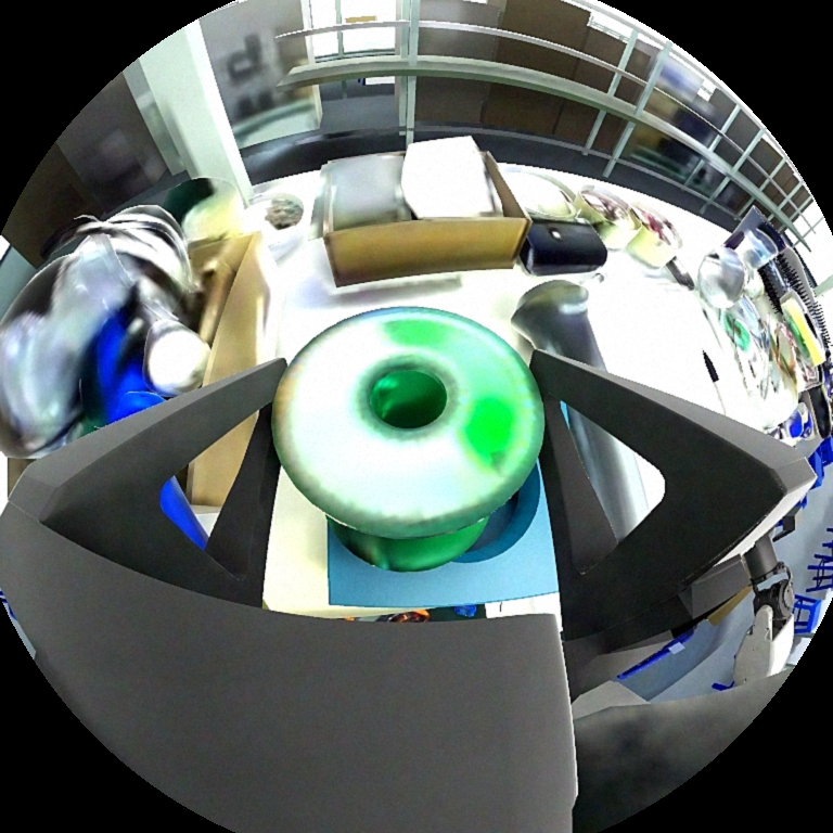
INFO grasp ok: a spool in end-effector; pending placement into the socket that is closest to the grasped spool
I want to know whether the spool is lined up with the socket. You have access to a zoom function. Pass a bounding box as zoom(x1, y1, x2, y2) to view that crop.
zoom(150, 320, 570, 740)
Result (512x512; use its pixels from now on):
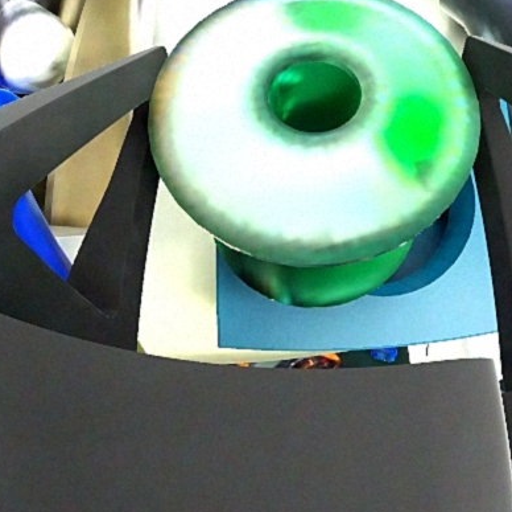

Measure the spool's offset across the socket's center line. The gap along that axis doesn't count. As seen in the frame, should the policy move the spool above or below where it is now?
Above

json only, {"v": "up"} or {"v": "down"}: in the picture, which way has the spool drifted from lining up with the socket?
{"v": "down"}

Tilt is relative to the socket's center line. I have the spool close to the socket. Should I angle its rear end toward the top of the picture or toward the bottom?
Bottom

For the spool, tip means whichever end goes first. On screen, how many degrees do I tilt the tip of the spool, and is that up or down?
16°, up

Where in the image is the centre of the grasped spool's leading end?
(313, 202)

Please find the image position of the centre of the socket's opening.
(388, 202)

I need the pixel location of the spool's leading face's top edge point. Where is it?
(314, 114)

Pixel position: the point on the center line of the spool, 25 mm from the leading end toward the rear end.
(313, 176)

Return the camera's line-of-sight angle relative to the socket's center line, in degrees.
12

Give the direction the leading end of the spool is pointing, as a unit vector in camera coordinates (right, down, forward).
[-0.03, 0.54, 0.84]

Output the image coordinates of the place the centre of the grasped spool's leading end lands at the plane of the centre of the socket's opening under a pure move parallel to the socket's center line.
(313, 204)

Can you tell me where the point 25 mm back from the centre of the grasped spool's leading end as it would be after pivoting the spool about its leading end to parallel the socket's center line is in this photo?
(314, 198)

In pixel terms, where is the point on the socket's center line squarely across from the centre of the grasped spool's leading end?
(395, 199)
